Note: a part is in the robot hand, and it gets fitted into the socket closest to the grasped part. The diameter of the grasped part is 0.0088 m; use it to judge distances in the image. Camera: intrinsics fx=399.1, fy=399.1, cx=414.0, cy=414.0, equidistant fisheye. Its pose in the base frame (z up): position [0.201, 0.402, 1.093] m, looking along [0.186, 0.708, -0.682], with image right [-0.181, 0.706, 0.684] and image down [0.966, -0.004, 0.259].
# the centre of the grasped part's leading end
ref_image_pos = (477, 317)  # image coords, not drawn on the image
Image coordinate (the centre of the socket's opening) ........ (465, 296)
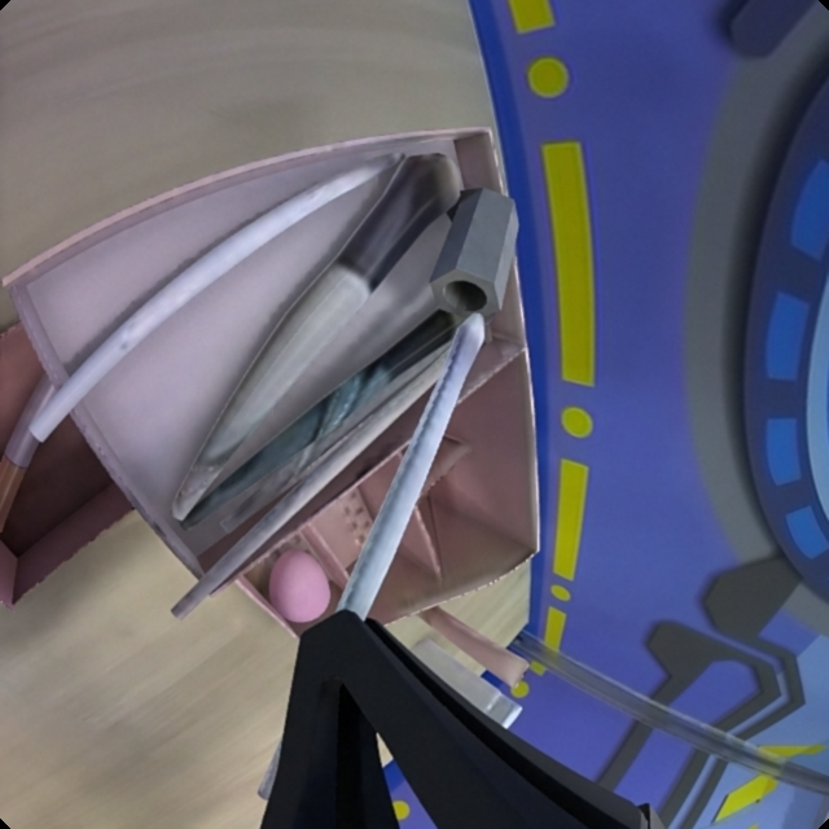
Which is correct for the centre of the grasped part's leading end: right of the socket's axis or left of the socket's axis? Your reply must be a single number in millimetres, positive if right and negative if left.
5.6

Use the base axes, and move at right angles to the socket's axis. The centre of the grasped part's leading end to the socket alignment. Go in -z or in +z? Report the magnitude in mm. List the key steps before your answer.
Move right ≈ -5.6 mm, along [0.09, 0.63, 0.77]
Move away from the camera ≈ -4.5 mm, along [0.56, 0.61, -0.56]
z: -5.6 × 0.77 + -4.5 × -0.56 = -1.8 mm
=> 1.8 mm -z

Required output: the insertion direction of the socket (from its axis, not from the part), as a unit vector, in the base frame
[-0.82, 0.48, -0.30]

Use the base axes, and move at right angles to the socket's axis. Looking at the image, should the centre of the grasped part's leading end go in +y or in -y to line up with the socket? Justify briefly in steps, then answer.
Move right ≈ -5.6 mm, along [0.09, 0.63, 0.77]
Move away from the camera ≈ -4.5 mm, along [0.56, 0.61, -0.56]
y: -5.6 × 0.63 + -4.5 × 0.61 = -6.3 mm
=> -y

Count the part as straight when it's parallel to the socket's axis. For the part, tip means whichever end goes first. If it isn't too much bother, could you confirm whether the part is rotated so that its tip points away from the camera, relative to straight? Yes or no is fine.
Yes

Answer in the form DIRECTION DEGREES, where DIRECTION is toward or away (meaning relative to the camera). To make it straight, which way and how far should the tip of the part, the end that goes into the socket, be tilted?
toward 4

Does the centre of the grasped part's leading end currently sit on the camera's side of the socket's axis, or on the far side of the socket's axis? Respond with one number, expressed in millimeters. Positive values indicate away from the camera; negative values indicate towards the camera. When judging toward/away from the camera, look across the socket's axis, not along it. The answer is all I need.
4.5

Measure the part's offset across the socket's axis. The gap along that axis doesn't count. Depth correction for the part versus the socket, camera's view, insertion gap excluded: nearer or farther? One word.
nearer

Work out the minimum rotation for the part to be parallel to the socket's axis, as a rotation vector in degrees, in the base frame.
[-3, -1, 6]

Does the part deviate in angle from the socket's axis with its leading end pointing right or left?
Right

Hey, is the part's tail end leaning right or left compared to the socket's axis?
Left

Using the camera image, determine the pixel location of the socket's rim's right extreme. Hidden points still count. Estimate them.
(487, 302)

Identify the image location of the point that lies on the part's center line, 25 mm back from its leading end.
(452, 377)

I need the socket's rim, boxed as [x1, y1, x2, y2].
[443, 280, 487, 311]

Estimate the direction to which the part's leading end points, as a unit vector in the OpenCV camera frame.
[0.37, -0.82, 0.44]

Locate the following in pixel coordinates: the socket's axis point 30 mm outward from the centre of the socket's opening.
(441, 374)

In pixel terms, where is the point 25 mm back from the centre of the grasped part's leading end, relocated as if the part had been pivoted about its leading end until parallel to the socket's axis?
(459, 382)

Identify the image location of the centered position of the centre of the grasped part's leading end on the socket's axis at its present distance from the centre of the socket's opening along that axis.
(462, 303)

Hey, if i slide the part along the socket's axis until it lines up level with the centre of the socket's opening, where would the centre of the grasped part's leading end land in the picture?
(479, 310)
